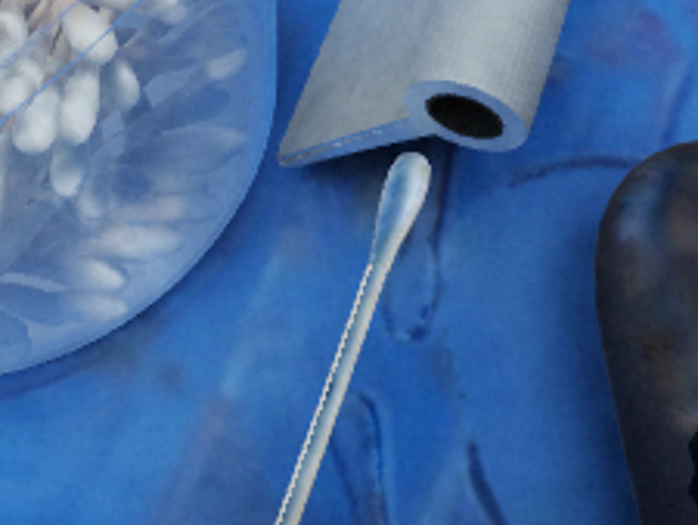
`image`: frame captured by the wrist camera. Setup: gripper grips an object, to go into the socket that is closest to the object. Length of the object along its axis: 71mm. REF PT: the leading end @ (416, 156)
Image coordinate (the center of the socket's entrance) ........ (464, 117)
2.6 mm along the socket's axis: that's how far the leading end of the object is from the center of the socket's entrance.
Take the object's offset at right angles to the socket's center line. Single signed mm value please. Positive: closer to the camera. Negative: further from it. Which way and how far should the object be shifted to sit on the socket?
8
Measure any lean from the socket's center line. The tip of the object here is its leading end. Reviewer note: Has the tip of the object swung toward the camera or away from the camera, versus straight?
The tip has swung 9° away from the camera.
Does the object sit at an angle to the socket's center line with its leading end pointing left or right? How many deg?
Left, 1 deg
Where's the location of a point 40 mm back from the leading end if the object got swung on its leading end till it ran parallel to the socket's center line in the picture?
(289, 495)
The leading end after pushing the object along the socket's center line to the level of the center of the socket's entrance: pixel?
(423, 137)
